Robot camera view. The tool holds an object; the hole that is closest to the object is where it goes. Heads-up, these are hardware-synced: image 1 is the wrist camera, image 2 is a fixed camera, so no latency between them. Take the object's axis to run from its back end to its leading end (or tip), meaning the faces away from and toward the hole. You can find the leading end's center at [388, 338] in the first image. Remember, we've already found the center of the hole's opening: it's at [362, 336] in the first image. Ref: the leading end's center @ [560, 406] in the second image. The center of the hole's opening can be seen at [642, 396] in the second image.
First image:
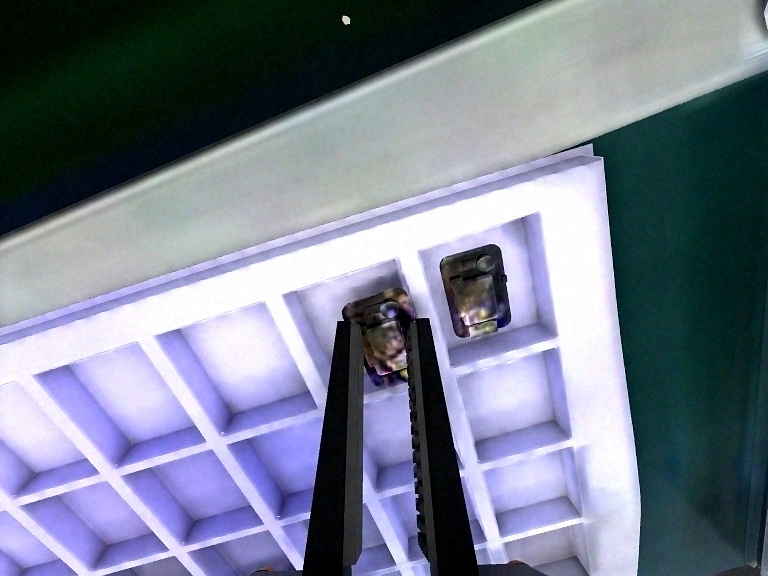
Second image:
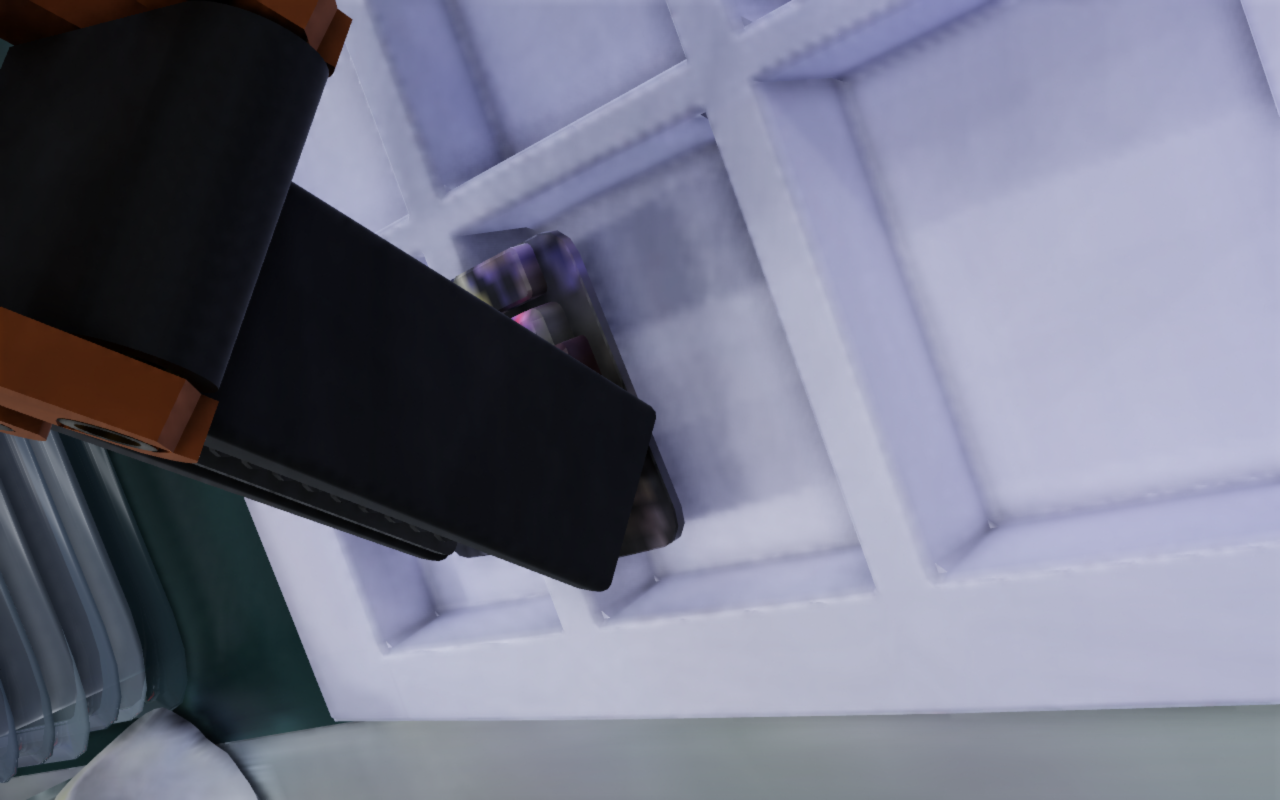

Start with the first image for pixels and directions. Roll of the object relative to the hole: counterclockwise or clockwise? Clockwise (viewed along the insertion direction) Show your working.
Across its leading end, its midline runs from [357, 349] to [419, 328]
Matched to the hole, that would run from [357, 348] to [420, 329]
So it's rolled about 2° counterclockwise
Final answer: Counterclockwise
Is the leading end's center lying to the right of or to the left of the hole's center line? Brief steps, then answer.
Leading end at [388, 338], hole at [362, 336]
Gap along the axis ≈ 4.0 mm
Pushed straight in, it lands at [387, 333]
Its miss has a component of 24.9 px right
Scale that way ≈ 2.44 px/mm
Offset = 24.9 / 2.44 = 10.2 mm
Final answer: Right
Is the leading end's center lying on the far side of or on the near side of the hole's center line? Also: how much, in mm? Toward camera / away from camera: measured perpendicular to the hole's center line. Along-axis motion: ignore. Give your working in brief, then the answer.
The first image: leading end at [388, 338], hole at [362, 336]
The second image: leading end at [560, 406], hole at [642, 396]
Let g be the gap along the axis, d the offset away from the first image's camera, and s the offset to the right in the first image
s ≈ 10.2 mm
In the first image it looks 0.7 mm out along the axis: 0.49 g + 0.87 d - 0.07 s = 0.7
In the second image it looks 9.8 mm out along the axis: 0.72 g - 0.23 d + 0.66 s = 9.8
Solving: g = 4.1 mm, d = -0.7 mm
Final answer: 0.7 mm to the near side
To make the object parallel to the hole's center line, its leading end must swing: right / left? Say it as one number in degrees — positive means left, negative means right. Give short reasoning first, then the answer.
Leading end at [388, 338]
10 mm back along its center line: [389, 352]
If it were straight, that would be at [390, 352]
The difference has a component of 0.4 px left
At about 2.71 px/mm, that's 0.4 / 2.71 = 0.1 mm
Its back end leans asin(0.1 / 10) = 1° that way, so its leading end points right
Final answer: +1
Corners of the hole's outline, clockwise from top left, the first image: [280, 294], [398, 256], [435, 373], [333, 404]
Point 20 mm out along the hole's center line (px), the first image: [362, 365]
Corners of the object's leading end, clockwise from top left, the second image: [439, 287], [566, 220], [694, 537], [555, 570]
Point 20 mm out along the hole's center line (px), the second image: [521, 446]
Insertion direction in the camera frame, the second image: [0.66, -0.28, 0.69]
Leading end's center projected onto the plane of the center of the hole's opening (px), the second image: [583, 397]
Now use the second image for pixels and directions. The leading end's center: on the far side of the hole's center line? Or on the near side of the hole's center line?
Far side
